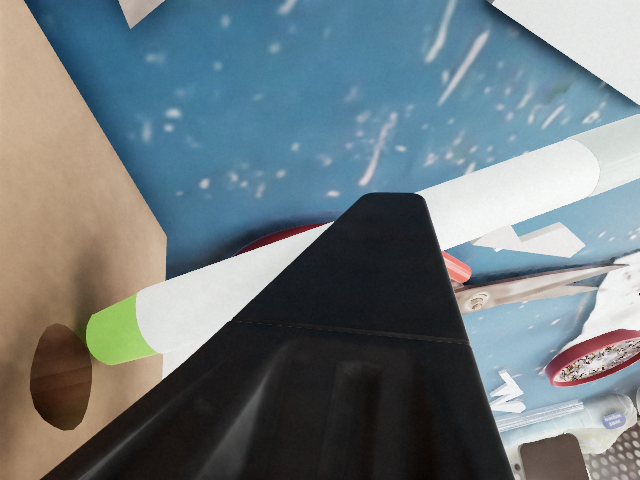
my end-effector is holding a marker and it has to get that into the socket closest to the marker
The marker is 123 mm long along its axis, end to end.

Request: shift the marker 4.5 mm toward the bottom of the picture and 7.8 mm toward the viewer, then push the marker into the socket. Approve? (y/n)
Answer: No. Swing the marker's tail end 8 deg toward the bottom of the picture, pivoting on its leading end. Then make that move, and push it straight in.
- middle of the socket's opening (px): [64, 375]
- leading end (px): [98, 341]
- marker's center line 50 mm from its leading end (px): [356, 247]
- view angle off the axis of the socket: 60 deg
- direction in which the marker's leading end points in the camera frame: [-0.94, 0.34, -0.07]
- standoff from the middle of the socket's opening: 2.1 mm
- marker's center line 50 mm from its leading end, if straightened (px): [366, 281]
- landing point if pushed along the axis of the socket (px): [87, 343]
